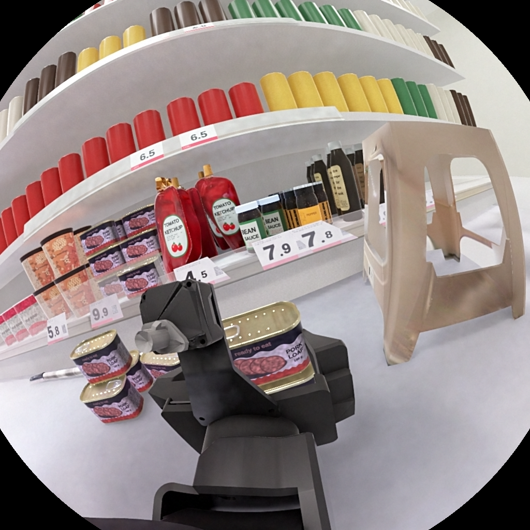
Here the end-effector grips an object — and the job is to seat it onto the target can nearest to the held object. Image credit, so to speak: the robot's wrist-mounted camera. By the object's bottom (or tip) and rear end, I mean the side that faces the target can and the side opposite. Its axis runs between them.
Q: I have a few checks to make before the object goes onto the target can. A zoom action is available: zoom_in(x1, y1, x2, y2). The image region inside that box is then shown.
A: zoom_in(180, 260, 340, 420)
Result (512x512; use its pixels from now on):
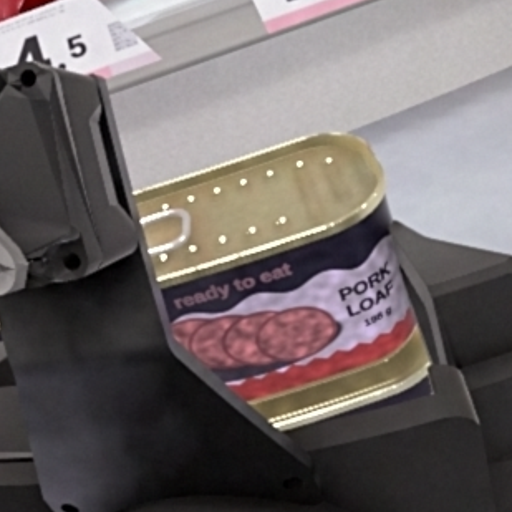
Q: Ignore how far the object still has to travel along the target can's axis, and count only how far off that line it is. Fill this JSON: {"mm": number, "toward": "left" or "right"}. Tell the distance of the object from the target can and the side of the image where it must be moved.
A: {"mm": 3, "toward": "right"}
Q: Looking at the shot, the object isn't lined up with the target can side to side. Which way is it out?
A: Left
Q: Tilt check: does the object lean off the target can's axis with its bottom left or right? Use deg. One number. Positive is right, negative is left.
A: 1
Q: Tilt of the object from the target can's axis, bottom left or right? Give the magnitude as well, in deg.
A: 1° right
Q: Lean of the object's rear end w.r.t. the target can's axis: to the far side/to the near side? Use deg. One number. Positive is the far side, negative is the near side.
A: 2
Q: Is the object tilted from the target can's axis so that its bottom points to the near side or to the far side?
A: Near side
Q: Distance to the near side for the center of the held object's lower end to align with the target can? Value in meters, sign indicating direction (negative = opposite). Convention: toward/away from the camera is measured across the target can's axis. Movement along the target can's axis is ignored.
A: 0.006
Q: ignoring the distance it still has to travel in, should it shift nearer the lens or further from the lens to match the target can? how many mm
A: nearer the lens, 6 mm
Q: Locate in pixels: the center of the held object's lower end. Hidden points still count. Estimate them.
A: (276, 344)
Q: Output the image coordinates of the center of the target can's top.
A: (290, 356)
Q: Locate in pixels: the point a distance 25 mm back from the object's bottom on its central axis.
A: (253, 291)
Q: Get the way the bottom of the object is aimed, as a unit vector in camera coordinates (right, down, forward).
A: [0.30, 0.92, 0.26]
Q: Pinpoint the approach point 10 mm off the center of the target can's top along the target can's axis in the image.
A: (281, 336)
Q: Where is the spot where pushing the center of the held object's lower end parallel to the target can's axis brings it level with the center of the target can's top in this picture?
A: (278, 348)
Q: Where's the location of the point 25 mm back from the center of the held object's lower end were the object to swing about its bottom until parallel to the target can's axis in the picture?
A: (254, 292)
